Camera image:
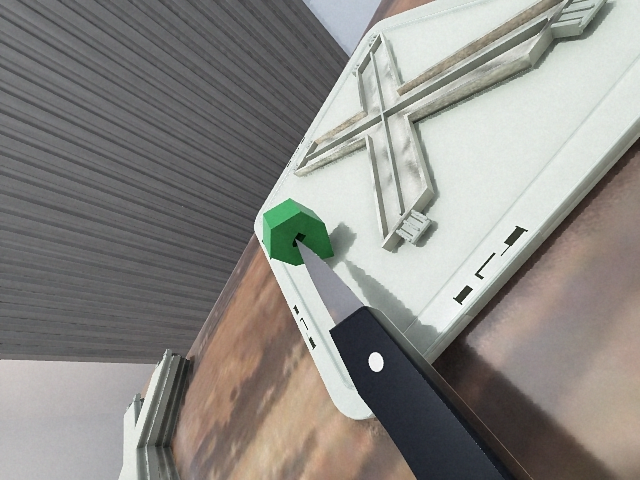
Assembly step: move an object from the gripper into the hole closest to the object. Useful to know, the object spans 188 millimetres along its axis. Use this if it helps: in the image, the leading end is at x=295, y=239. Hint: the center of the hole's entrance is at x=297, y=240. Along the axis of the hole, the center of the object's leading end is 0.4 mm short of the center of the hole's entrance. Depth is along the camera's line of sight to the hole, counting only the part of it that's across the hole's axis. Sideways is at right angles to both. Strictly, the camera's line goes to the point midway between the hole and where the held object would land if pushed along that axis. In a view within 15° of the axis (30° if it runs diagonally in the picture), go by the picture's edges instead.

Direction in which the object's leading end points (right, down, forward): [-0.41, -0.49, 0.77]
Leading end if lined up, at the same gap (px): x=298, y=241
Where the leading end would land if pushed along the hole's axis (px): x=295, y=238

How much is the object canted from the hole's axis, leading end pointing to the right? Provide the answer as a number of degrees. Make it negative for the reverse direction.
-1

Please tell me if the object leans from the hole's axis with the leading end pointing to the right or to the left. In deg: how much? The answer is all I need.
Left, 1 degree

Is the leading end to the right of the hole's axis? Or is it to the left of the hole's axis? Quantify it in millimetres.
Left, 1 mm

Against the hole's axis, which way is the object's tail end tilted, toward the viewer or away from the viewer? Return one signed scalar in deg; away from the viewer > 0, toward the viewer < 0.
-1

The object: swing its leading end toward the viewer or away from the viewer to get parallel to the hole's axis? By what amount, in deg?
Toward, 1 degree

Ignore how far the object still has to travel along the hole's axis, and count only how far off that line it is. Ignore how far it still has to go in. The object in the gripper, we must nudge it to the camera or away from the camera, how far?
Away from the camera, 2 mm.
